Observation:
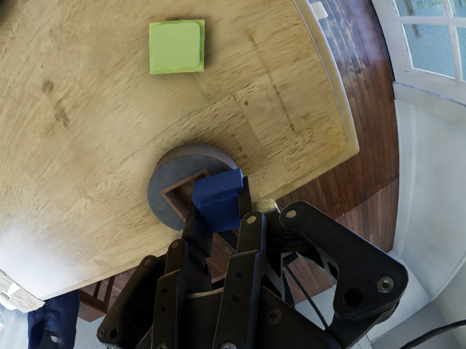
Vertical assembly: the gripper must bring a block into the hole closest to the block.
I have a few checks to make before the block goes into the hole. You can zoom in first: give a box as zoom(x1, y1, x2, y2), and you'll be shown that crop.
zoom(130, 60, 350, 280)
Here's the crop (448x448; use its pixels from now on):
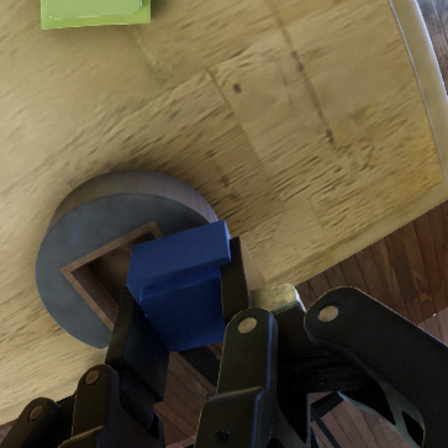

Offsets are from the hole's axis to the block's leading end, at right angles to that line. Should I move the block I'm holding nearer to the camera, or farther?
I should move it farther.

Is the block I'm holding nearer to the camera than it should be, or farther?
It's nearer than it should be.

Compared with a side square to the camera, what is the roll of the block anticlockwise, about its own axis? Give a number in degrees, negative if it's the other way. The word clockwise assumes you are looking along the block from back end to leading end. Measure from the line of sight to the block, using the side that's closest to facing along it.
18

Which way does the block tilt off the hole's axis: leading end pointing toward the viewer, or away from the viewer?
toward

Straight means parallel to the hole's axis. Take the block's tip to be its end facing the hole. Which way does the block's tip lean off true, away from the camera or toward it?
Toward

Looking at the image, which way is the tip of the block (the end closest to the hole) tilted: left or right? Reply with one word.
right

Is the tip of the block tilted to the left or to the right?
The tip is tilted to the right.

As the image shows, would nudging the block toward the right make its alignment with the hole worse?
Yes

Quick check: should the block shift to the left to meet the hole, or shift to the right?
It should shift to the left.

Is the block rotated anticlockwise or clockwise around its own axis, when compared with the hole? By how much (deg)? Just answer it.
clockwise, 8°

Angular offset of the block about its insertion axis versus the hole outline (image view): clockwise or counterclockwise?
clockwise

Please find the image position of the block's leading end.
(193, 268)

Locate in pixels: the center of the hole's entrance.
(133, 285)

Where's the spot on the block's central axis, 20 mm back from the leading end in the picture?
(193, 309)

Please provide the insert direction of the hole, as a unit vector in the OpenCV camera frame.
[-0.13, -0.49, 0.86]

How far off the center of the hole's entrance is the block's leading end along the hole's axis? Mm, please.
5.0 mm

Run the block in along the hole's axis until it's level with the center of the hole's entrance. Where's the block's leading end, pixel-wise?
(191, 260)

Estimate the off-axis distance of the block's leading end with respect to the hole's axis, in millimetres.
23.1 mm
